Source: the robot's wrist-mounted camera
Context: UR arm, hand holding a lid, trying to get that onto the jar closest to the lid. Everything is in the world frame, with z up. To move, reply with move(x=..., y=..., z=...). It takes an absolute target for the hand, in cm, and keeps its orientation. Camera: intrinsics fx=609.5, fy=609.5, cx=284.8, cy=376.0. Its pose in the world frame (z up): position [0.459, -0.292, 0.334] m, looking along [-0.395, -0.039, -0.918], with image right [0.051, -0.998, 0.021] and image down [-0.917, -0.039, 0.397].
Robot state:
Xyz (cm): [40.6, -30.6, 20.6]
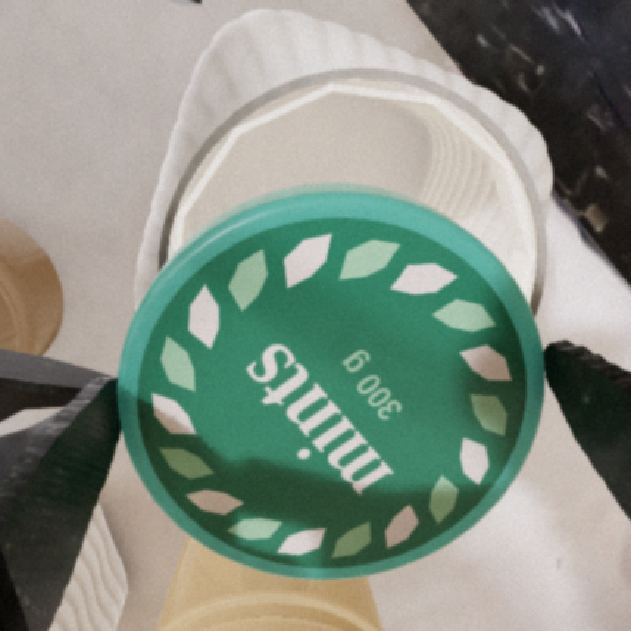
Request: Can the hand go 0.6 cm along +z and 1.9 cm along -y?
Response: move(x=40.6, y=-32.5, z=21.2)

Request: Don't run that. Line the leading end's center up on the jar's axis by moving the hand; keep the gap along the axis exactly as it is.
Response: move(x=42.8, y=-31.1, z=20.6)
